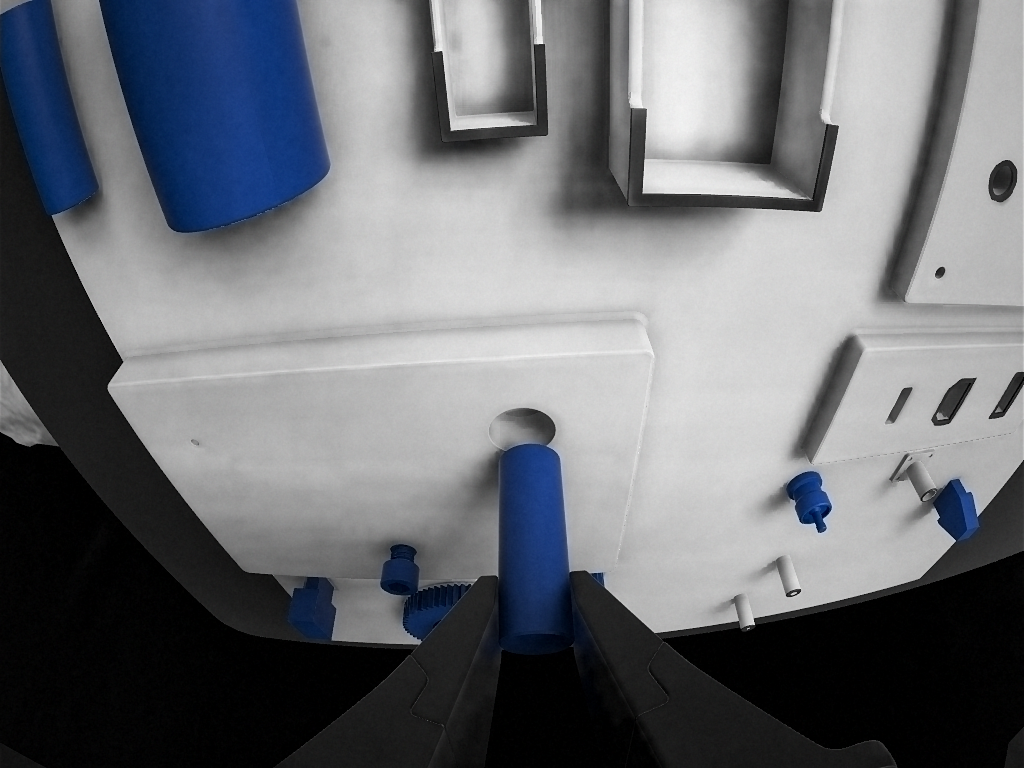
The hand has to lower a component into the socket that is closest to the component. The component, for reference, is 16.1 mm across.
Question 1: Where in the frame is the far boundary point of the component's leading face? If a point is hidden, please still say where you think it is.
(530,479)
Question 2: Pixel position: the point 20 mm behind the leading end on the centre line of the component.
(532,527)
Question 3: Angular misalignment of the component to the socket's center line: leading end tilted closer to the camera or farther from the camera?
Closer
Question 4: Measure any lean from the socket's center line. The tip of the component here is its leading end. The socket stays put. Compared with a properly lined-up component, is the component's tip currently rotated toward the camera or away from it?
The tip is rotated 2° toward the camera.
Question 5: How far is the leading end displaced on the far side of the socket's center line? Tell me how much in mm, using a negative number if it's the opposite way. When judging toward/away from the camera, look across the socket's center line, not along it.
8.7
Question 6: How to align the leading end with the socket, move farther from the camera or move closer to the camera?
Closer
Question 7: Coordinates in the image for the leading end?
(529,461)
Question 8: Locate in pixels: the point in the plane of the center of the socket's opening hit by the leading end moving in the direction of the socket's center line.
(529,454)
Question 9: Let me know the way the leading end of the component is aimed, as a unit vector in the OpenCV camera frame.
[-0.01, -0.69, 0.72]
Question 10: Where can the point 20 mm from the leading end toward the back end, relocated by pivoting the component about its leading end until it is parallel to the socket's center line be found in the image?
(532,526)
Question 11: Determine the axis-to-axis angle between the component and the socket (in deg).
2
